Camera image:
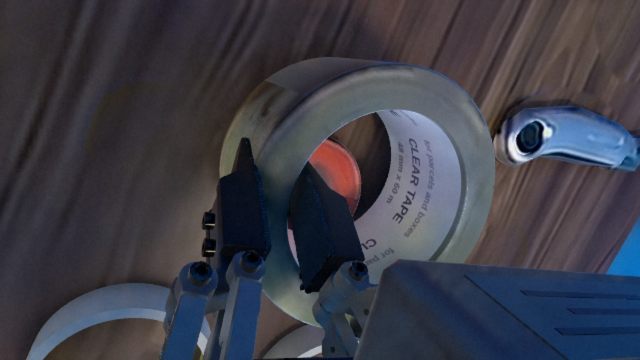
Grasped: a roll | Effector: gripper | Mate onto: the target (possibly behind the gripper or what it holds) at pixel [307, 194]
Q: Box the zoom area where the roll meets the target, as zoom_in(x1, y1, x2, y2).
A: zoom_in(160, 10, 500, 350)
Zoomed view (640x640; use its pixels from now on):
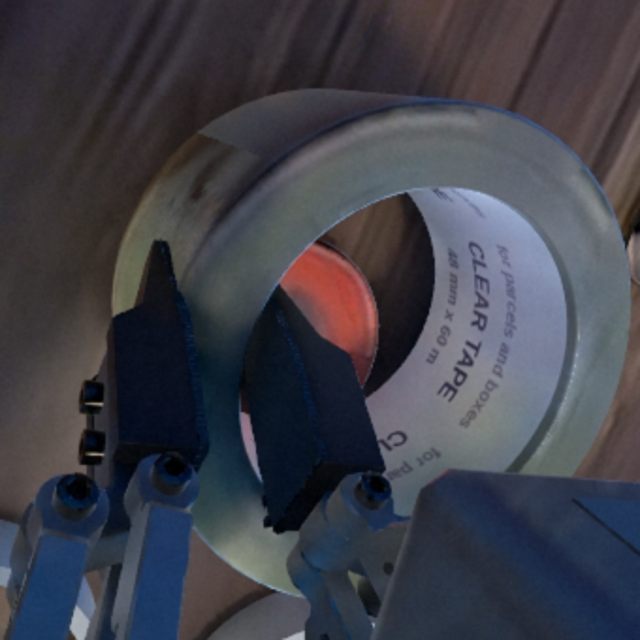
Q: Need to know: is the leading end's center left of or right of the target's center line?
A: right
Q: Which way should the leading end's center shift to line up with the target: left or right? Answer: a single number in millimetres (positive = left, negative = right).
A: 10
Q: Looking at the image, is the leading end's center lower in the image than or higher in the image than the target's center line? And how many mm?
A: higher, 16 mm
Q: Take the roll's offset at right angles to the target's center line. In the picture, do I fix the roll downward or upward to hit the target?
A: Fix it downward in the picture.
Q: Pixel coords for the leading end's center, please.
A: (312, 294)
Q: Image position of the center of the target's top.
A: (277, 347)
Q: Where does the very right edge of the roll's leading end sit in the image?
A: (481, 276)
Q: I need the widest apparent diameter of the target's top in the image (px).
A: 227 px
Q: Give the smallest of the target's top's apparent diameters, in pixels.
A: 200 px
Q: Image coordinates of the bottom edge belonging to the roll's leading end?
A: (310, 468)
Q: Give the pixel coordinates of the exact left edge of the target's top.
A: (162, 361)
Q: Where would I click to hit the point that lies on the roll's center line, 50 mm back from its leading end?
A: (392, 354)
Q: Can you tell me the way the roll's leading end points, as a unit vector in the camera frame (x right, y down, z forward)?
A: [-0.36, -0.31, 0.88]
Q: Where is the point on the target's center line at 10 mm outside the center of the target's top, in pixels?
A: (288, 358)
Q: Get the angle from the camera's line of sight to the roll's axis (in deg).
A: 28°
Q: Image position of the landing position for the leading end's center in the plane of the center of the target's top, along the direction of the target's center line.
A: (309, 292)
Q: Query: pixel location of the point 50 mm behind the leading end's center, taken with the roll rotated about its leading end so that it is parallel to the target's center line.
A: (391, 350)
